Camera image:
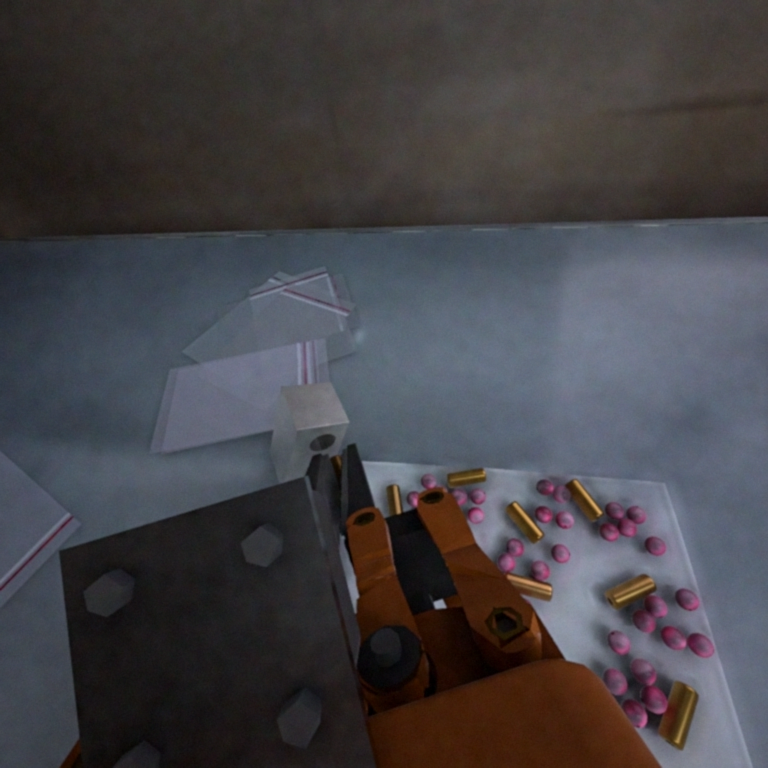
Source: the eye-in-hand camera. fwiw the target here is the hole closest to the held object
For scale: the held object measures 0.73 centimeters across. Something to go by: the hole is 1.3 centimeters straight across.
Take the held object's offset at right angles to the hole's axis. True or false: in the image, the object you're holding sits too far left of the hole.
False
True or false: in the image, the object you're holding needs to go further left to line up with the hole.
True
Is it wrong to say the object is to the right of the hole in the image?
No
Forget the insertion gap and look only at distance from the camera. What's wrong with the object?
Too far from the camera.
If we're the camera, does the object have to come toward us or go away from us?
toward us
